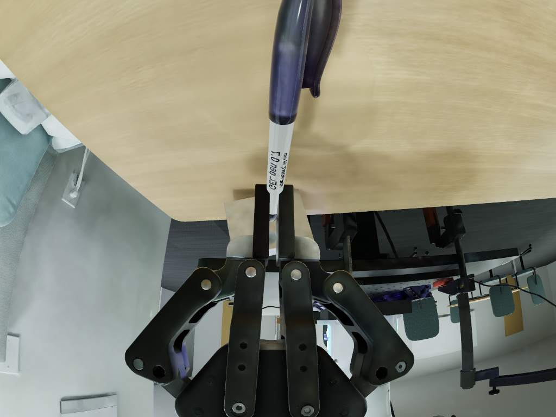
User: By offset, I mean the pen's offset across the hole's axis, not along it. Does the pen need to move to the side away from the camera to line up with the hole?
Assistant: Yes
